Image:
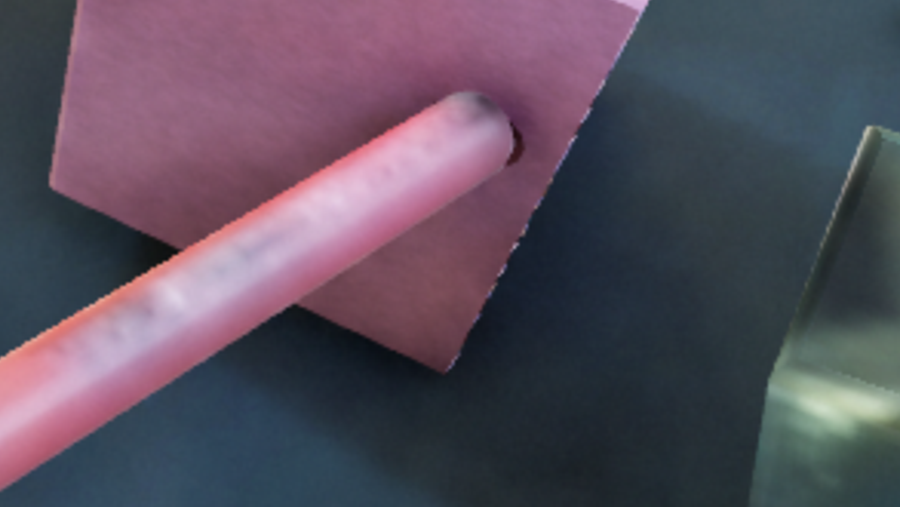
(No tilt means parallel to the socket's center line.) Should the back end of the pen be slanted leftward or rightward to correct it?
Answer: It should be slanted rightward.

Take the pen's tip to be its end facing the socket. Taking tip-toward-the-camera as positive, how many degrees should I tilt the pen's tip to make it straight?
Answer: 3 degrees

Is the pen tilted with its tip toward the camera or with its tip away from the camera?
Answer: It's tilted 3° with its tip away from the camera.

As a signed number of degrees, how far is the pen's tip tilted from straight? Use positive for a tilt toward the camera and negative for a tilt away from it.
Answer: -3°

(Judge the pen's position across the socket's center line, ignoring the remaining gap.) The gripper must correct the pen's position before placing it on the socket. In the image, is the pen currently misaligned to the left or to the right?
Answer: To the right

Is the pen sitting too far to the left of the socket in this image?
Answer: No

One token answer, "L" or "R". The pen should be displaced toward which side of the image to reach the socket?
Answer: L

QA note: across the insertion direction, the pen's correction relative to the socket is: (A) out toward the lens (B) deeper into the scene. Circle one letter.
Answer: B

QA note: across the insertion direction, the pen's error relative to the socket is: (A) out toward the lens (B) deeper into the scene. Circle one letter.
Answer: A
